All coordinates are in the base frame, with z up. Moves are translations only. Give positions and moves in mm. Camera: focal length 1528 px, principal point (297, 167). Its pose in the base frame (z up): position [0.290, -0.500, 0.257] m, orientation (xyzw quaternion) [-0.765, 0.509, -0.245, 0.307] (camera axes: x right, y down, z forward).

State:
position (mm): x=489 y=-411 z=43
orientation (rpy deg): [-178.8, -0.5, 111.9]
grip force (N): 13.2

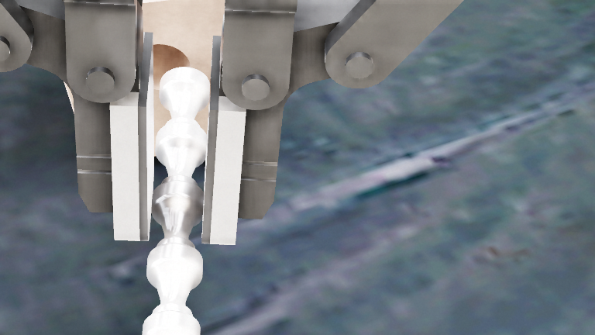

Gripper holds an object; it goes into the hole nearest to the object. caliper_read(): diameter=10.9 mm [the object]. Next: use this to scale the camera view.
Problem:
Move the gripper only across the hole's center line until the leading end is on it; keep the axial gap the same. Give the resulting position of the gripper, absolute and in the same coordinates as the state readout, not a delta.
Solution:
x=487 y=-405 z=36

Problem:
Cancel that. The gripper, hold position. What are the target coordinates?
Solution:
x=489 y=-411 z=43

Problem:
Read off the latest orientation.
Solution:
[-178.8, -0.5, 111.9]
